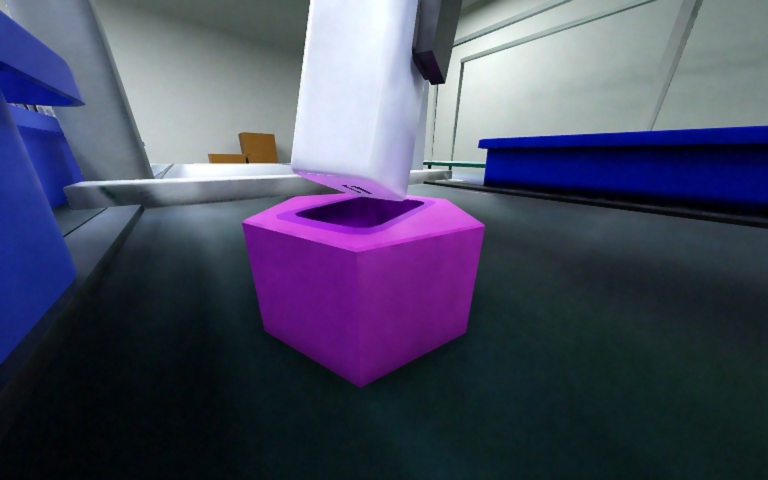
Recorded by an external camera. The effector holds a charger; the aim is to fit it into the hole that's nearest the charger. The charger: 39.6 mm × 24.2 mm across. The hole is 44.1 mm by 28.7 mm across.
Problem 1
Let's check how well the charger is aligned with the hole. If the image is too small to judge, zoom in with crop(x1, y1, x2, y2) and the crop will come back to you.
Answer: crop(110, 0, 490, 380)
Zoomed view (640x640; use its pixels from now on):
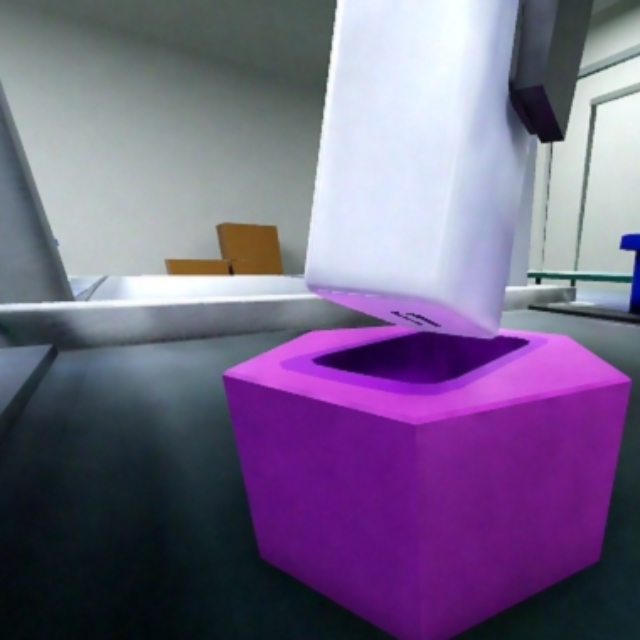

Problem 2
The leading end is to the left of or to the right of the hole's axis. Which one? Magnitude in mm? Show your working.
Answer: Leading end at (418, 320), hole at (435, 348)
Gap along the axis ≈ 6.4 mm
Pushed straight in, it lands at (419, 354)
Its miss has a component of 15.7 px left
Scale that way ≈ 5.06 px/mm
Offset = 15.7 / 5.06 = 3.1 mm
=> left, 3.1 mm

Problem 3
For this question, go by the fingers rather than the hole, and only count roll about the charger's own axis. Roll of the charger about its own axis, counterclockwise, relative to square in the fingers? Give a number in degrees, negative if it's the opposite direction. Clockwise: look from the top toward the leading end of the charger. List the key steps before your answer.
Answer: Across its leading end, its midline runs from (362, 313) to (480, 327)
Square in the fingers, that would run from (367, 315) to (477, 326)
So it's rolled about 8° counterclockwise
=> 8

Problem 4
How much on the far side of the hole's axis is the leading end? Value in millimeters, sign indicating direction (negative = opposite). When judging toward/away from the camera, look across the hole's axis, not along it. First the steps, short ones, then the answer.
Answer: Leading end at (418, 320), hole at (435, 348)
Gap along the axis ≈ 6.4 mm
Pushed straight in, it lands at (419, 354)
Its miss has a component of 5.3 px to the near side
Scale that way ≈ 1.1 px/mm
Offset = 5.3 / 1.1 = 4.8 mm
=> -4.8

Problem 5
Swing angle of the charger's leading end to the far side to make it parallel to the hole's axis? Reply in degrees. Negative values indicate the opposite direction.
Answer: 15

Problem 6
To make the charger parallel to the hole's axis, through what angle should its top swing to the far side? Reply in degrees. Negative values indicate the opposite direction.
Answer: -15

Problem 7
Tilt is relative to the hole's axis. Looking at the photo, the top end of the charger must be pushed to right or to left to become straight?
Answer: left

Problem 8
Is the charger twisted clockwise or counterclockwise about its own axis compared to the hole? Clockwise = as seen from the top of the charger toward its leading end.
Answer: counterclockwise

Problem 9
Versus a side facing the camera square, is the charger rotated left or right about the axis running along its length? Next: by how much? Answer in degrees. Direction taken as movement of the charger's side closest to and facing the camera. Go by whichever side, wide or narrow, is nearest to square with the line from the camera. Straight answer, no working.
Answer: left, 25 degrees
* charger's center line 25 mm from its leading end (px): (438, 181)
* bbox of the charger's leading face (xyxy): [287, 286, 502, 341]
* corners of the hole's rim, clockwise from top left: (296, 361), (435, 328), (538, 339), (434, 388)
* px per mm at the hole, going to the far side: 1.0
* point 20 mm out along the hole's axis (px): (434, 242)
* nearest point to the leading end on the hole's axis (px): (434, 317)
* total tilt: 18 degrees
